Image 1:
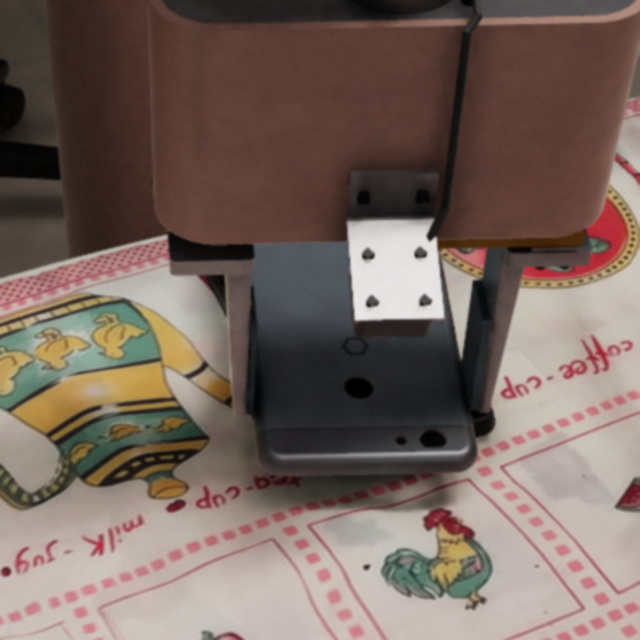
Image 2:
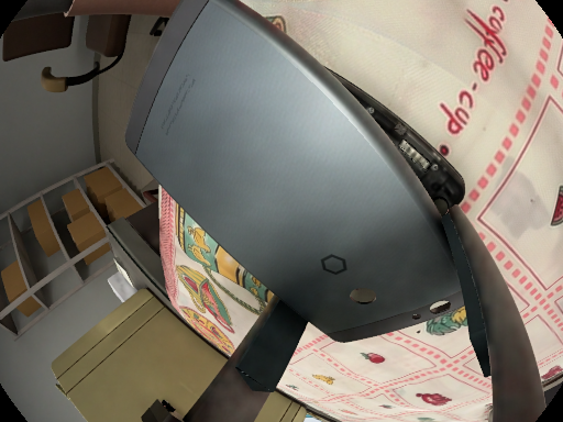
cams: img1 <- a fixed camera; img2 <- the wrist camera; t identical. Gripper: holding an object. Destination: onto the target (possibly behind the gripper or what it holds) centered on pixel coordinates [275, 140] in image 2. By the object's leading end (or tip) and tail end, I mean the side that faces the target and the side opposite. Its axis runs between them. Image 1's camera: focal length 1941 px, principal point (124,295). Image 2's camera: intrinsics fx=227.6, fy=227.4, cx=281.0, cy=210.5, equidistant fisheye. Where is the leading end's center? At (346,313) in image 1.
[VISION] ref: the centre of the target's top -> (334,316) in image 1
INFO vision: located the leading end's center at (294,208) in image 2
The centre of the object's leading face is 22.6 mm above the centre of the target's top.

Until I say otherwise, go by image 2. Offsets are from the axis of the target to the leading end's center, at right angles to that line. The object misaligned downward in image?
Yes
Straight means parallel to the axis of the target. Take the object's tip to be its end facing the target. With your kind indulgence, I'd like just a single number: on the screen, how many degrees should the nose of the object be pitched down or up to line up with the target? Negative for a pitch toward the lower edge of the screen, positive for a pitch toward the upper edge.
-4°
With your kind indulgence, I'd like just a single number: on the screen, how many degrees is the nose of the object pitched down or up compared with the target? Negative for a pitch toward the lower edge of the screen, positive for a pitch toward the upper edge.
+4°
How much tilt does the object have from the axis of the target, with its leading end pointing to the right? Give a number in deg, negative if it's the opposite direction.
-8
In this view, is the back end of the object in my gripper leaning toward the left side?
No
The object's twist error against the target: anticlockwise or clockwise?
The twist error is clockwise.
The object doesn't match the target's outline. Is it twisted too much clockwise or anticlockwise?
clockwise
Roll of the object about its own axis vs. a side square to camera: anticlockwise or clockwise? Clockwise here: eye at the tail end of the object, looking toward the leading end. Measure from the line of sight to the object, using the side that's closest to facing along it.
Clockwise
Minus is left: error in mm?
20.0 mm
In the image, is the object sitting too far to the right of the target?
Yes
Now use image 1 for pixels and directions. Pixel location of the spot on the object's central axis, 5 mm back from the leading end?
(347,303)
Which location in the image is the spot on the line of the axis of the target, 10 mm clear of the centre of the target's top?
(334,296)
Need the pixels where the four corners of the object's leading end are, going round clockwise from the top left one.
(230,174), (423,171), (480,473), (257,477)
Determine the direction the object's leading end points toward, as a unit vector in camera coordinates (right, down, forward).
[0.00, 0.69, 0.73]
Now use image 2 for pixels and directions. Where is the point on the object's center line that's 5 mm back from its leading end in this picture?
(289,216)
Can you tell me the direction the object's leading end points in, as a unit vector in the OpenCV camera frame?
[0.34, -0.52, 0.78]
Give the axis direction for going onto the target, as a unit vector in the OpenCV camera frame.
[0.48, -0.43, 0.77]
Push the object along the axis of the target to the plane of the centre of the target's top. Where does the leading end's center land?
(317,185)
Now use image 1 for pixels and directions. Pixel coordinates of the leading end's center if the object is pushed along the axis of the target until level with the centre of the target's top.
(345,360)
